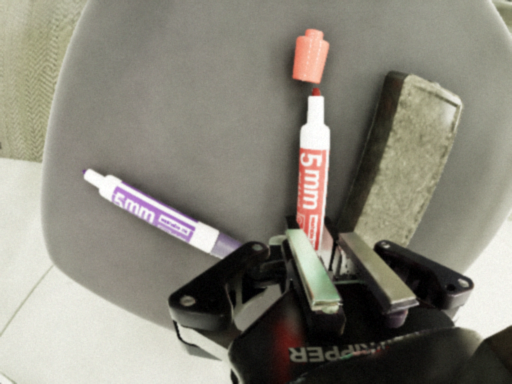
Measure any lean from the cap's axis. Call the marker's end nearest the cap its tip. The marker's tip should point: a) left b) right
b

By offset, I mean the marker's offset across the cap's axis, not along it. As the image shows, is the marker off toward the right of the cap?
Yes

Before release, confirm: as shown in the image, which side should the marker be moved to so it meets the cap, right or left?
Left

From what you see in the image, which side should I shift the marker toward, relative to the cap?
The left

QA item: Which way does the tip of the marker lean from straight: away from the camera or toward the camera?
The tip leans 7° away from the camera.

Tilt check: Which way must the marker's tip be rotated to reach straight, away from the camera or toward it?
The tip must be rotated 7° toward the camera.
